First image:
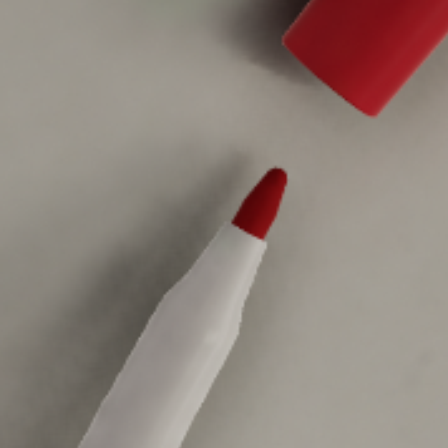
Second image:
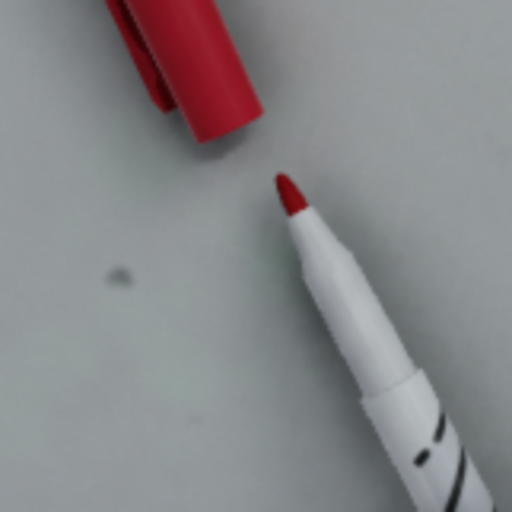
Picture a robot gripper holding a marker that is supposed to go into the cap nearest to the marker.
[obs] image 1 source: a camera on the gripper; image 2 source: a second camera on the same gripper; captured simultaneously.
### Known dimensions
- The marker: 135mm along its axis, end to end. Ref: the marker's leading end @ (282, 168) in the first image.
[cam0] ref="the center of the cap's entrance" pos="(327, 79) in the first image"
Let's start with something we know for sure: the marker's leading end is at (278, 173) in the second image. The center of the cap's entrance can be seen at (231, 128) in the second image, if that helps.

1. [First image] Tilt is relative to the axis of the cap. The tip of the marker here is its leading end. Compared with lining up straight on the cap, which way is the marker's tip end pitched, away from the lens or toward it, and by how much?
Away from the lens, 8°
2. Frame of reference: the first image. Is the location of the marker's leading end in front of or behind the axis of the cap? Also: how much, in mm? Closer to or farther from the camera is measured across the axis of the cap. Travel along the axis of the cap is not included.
3.1 mm behind
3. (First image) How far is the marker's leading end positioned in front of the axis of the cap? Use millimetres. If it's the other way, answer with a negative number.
-3.1
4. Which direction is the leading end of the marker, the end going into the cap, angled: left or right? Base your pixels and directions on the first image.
left
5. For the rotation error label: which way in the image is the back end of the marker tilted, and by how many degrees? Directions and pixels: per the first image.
Right, 11°
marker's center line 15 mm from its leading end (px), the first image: (204, 309)
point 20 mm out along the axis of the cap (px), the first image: (188, 251)
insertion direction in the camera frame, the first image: [0.62, -0.73, -0.28]
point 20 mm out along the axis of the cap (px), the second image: (289, 250)
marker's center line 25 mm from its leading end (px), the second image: (358, 322)
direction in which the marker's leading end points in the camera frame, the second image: [-0.47, -0.88, 0.05]
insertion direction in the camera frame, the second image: [-0.41, -0.89, -0.17]
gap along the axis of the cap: 9.0 mm
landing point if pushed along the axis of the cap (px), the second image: (252, 118)
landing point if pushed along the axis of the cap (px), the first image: (345, 91)
